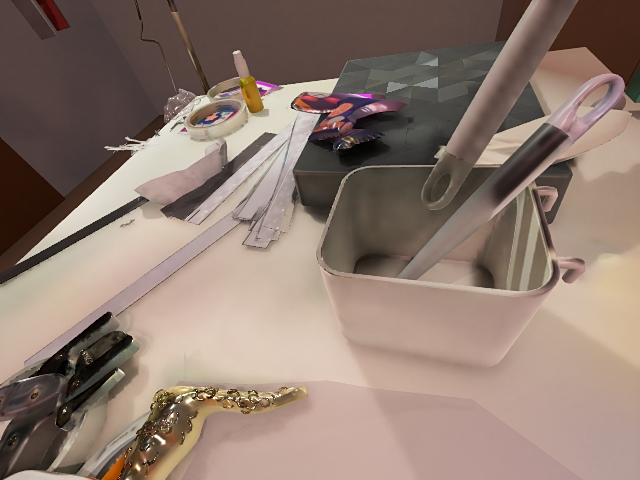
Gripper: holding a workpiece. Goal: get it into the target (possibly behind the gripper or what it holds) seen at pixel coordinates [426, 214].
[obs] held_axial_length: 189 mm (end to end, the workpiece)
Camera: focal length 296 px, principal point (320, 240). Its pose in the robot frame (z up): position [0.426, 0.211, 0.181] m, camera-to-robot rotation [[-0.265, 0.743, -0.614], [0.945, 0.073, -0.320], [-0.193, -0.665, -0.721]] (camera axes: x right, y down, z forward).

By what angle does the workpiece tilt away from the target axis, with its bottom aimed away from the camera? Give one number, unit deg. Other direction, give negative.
-27

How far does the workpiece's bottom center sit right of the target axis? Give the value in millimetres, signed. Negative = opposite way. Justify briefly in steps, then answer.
Bottom at (428, 208), target at (426, 214)
Gap along the axis ≈ 3.0 mm
Pushed straight in, it lands at (427, 213)
Its miss has a component of 0.9 px right
Scale that way ≈ 2.32 px/mm
Offset = 0.9 / 2.32 = 0.4 mm
Answer: 0.4

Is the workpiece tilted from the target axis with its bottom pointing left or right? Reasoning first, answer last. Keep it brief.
Bottom at (428, 208)
50 mm back along its center line: (498, 92)
If it were straight, that would be at (438, 95)
The difference has a component of 65.7 px right
At about 3.17 px/mm, that's 65.7 / 3.17 = 20.7 mm
Its top leans asin(20.7 / 50) = 24° that way, so its bottom points left
Answer: Left

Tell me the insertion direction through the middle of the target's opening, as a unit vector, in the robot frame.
[0.00, 0.00, -1.00]

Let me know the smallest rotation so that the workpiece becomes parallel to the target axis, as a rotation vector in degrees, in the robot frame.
[26, 25, 0]

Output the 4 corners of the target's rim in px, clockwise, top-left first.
(349, 167), (525, 166), (561, 296), (314, 269)

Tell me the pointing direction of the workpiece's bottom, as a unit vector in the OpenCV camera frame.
[-0.35, 0.81, 0.47]

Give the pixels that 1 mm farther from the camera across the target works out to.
1.5
